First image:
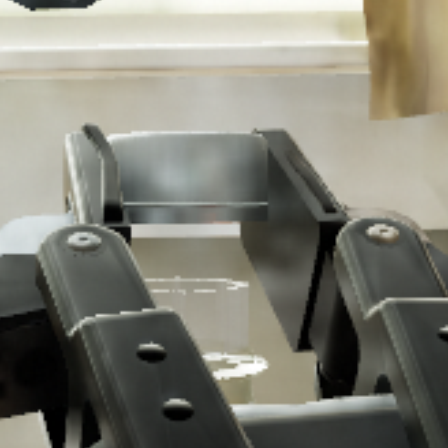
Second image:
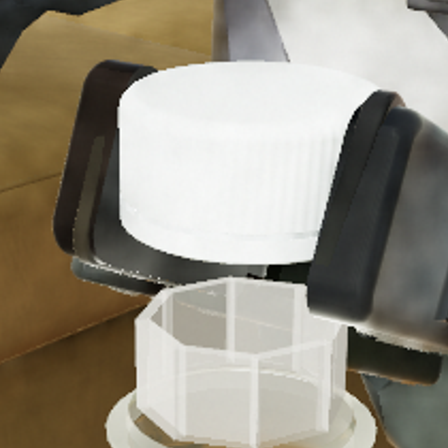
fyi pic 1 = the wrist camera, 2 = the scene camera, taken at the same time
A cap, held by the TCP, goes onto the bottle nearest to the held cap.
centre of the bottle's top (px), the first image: [180, 284]
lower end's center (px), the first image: [183, 221]
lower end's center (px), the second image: [253, 217]
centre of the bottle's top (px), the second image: [242, 315]
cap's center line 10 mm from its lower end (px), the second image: [255, 127]
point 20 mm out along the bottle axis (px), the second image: [245, 138]
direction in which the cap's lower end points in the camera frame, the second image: [-0.01, 0.93, 0.36]
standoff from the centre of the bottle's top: 11 mm
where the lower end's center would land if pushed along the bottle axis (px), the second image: [251, 309]
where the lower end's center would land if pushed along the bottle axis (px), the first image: [182, 286]
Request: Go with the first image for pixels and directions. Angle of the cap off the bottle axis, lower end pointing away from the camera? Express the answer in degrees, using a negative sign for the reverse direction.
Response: -1
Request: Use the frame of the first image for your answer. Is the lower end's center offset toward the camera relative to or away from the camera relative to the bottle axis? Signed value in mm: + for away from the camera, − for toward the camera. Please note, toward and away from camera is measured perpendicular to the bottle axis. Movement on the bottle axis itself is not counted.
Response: -2
